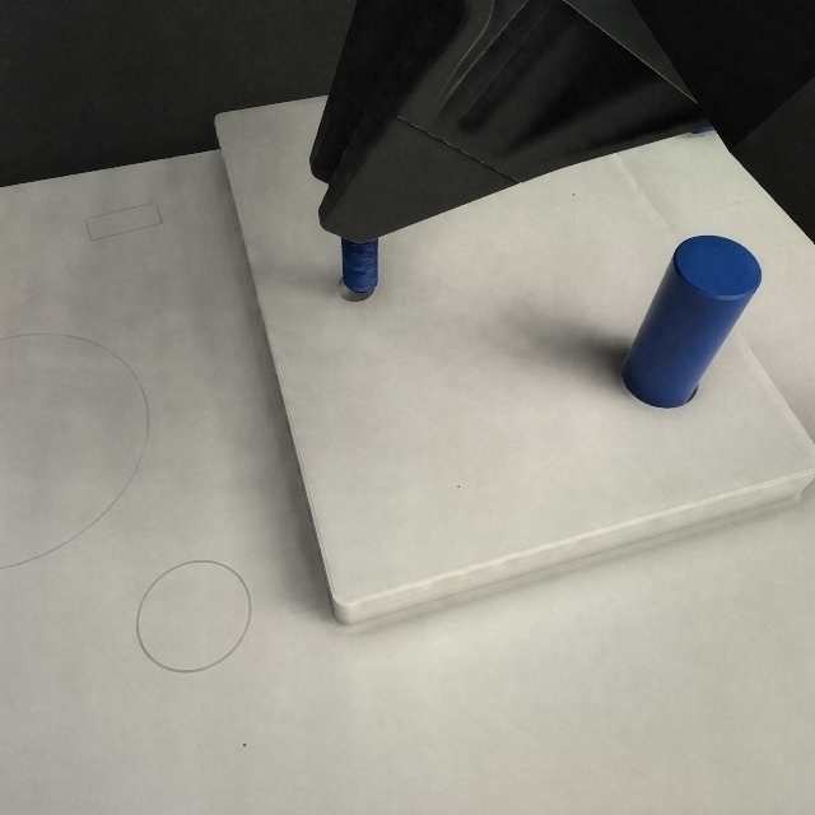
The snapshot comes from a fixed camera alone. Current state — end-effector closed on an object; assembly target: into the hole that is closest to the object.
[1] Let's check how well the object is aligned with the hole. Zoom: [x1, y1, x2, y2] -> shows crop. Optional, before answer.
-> [270, 200, 400, 330]
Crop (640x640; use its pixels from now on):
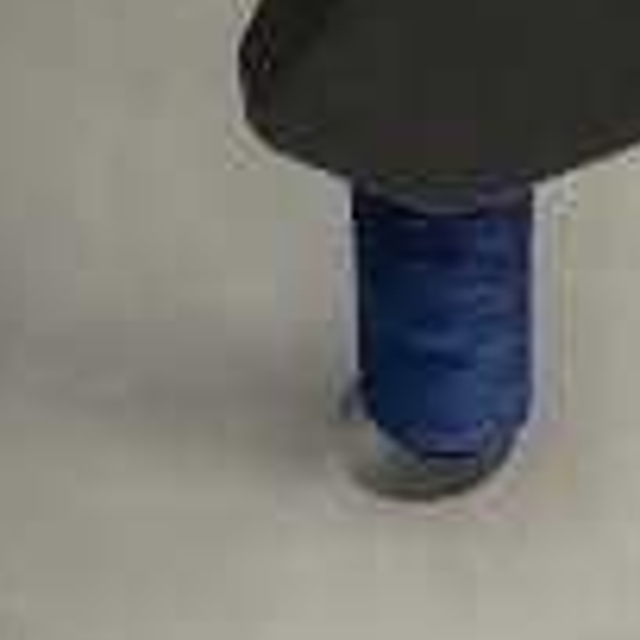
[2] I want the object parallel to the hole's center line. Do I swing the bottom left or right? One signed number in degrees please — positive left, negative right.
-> -1.3
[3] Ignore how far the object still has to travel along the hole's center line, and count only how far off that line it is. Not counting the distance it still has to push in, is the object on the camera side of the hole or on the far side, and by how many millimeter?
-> On the camera side, 1 mm.
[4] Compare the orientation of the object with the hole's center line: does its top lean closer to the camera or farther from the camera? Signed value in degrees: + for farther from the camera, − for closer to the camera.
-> 1.0
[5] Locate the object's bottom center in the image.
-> (446, 400)
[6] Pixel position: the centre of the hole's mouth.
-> (420, 428)
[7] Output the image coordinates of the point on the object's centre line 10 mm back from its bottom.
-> (442, 247)
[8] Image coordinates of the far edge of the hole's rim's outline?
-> (416, 359)
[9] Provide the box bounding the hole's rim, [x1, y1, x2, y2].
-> [327, 359, 513, 499]
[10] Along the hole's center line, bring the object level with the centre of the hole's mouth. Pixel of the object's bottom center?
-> (448, 444)
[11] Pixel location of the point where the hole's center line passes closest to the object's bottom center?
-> (417, 384)
